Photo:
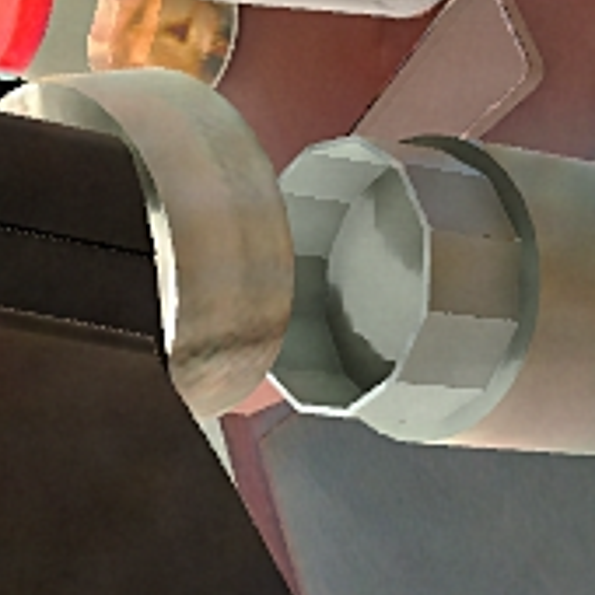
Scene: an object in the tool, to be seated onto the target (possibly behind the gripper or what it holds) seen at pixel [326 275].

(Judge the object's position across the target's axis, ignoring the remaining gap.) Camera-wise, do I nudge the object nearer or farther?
farther

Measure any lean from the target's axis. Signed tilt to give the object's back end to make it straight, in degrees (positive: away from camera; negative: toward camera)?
+13°

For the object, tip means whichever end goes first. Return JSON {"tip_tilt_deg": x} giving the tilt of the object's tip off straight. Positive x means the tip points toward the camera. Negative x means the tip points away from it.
{"tip_tilt_deg": -13}

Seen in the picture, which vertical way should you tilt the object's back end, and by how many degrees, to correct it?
Up, 13°

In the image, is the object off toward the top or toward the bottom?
Top

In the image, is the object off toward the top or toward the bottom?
Top

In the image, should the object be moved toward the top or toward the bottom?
Bottom
